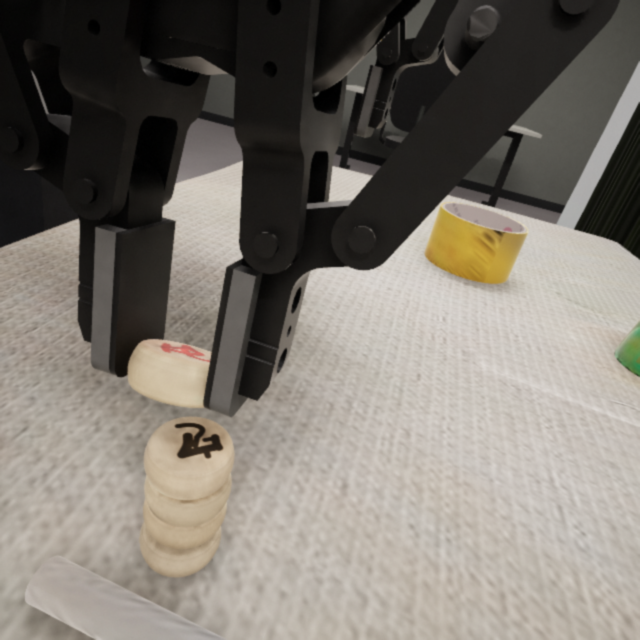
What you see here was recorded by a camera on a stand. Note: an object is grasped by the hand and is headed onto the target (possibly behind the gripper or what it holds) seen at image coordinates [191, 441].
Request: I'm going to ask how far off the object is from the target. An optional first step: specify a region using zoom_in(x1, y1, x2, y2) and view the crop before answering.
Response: zoom_in(50, 330, 280, 560)
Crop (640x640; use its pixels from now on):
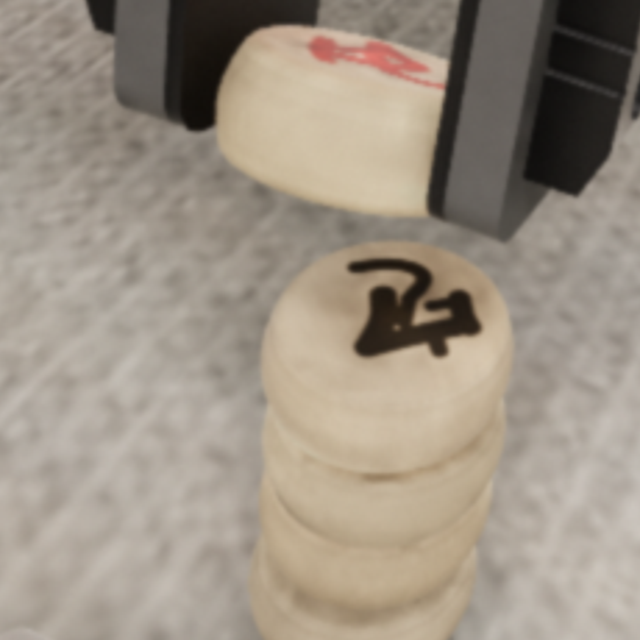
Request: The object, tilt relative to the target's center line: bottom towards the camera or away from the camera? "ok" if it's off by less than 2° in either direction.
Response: towards
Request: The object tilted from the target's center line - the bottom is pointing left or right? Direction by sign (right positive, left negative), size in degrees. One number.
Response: -9.7
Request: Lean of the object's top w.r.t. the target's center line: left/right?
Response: right
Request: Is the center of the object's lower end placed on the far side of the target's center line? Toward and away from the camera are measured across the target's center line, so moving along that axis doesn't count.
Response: no
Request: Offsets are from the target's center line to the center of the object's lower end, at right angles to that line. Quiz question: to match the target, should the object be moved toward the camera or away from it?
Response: Away from it
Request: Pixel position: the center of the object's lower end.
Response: [345, 175]
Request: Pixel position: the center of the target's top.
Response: [395, 311]
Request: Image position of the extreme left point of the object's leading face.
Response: [213, 145]
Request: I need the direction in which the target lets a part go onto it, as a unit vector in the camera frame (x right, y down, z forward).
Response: [-0.21, 0.86, 0.47]
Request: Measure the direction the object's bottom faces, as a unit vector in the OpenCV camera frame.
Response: [-0.29, 0.96, 0.06]
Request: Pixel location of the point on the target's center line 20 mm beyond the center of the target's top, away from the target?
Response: [413, 156]
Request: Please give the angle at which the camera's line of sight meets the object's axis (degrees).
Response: 73.9
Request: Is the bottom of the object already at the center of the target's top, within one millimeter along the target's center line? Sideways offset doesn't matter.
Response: no
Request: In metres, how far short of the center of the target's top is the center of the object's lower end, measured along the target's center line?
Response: 0.0193 m
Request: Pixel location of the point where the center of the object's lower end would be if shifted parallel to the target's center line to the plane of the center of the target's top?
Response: [332, 327]
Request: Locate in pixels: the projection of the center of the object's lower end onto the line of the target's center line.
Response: [412, 162]
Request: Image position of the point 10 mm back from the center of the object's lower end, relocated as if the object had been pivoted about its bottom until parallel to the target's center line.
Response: [353, 87]
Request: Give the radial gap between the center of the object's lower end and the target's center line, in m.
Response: 0.0065
